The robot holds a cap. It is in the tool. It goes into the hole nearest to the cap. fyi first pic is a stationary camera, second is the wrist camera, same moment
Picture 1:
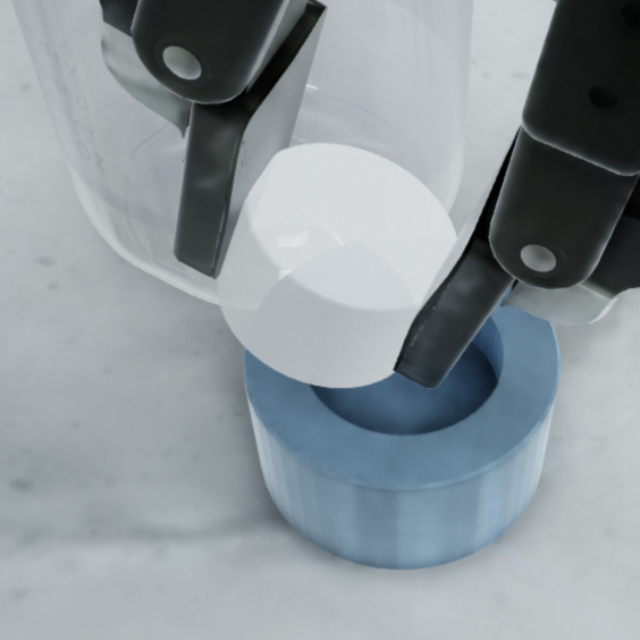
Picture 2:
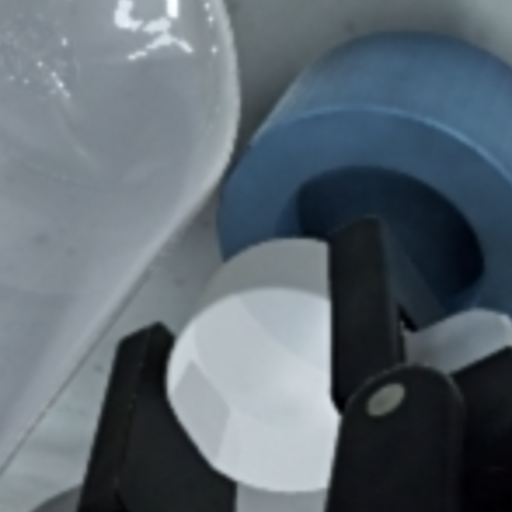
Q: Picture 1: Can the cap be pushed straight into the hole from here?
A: Not yet. Swing the cap's tail end 19 degrees left, pivoting on its leading end. Move the cap 12 mm right and 2 mm towards the camera. Then slide it straight in.
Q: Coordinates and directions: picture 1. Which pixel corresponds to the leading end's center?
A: (321, 303)
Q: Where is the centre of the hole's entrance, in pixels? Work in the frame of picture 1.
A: (403, 351)
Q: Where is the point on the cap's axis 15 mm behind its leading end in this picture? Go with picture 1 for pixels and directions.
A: (351, 235)
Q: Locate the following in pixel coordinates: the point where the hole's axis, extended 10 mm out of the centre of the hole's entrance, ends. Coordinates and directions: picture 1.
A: (403, 309)
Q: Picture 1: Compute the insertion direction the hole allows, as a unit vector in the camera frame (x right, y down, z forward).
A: [-0.09, 0.55, 0.83]
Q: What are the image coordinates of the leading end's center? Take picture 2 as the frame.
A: (299, 338)
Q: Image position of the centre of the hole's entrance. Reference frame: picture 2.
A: (376, 261)
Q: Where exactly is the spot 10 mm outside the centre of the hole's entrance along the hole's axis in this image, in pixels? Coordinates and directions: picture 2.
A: (357, 302)
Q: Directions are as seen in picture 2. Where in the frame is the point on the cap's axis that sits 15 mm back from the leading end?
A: (284, 385)
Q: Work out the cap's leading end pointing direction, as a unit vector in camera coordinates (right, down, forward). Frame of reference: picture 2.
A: [0.16, -0.20, 0.97]
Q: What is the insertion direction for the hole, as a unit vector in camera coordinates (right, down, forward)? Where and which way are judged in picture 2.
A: [0.35, -0.44, 0.83]
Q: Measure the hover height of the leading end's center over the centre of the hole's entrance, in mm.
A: 9 mm
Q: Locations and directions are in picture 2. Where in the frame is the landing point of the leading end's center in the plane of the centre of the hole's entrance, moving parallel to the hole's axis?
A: (319, 299)
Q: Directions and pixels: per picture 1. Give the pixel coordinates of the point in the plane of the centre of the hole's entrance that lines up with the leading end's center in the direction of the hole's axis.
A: (325, 343)
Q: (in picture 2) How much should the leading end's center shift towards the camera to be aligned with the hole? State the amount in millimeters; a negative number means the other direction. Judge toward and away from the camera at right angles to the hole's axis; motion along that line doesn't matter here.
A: 11
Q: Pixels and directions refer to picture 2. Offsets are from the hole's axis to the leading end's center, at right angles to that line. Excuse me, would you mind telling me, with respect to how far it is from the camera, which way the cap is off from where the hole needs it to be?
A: Too far from the camera
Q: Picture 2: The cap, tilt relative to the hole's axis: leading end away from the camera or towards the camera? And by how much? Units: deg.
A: Away, 18 degrees
